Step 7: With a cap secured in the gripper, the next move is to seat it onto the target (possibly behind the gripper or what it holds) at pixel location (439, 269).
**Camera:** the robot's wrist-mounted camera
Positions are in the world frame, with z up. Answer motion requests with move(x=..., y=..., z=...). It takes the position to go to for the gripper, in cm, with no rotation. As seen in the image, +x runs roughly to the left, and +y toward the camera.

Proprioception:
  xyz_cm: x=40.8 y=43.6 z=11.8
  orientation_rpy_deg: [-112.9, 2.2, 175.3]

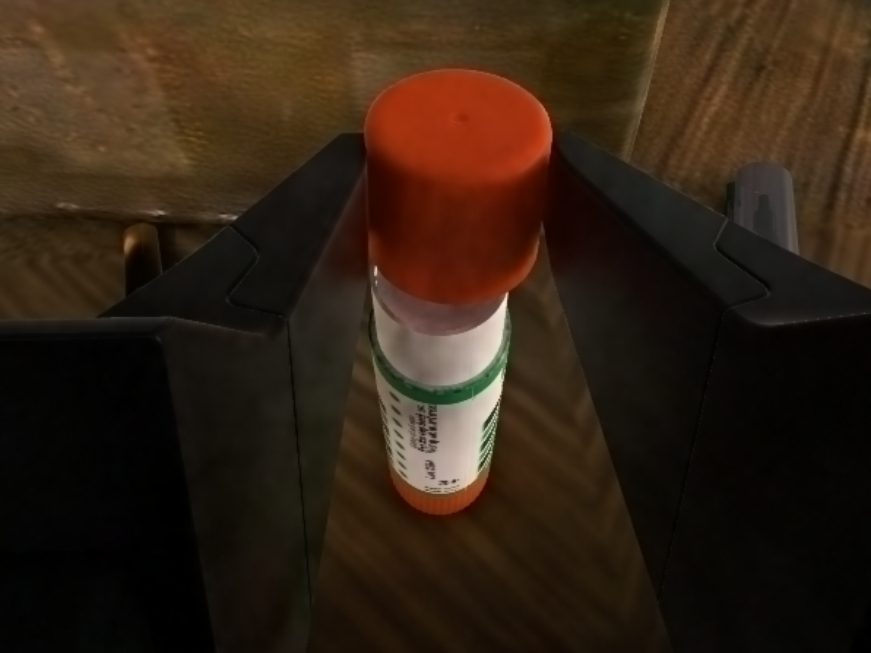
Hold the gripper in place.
move(x=40.8, y=43.6, z=11.8)
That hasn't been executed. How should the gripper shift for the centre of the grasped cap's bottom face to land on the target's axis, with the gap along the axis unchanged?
move(x=41.0, y=43.5, z=11.8)
